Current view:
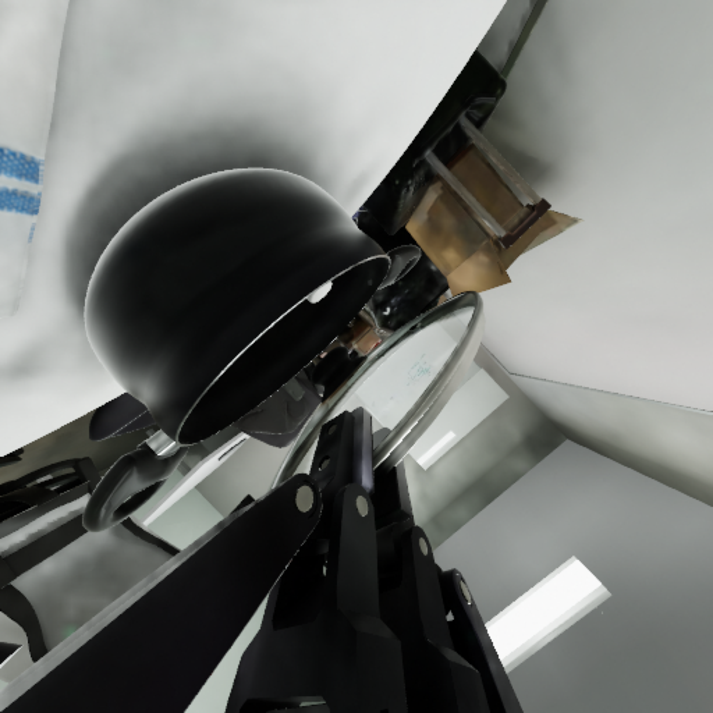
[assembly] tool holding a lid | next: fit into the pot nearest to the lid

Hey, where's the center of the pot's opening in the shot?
(303, 351)

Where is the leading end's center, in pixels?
(322, 358)

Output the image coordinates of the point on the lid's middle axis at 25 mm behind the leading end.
(342, 376)

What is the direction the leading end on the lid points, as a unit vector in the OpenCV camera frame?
[-0.72, -0.69, -0.02]

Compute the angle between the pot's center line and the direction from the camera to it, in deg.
80

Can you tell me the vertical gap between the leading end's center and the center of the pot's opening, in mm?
21.1

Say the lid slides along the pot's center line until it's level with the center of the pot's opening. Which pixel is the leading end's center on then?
(306, 341)

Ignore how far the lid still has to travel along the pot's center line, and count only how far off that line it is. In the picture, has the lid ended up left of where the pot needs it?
No

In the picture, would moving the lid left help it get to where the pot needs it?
Yes

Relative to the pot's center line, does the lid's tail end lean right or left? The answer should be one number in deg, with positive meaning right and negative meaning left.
3

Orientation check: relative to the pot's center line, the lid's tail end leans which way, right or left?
Right
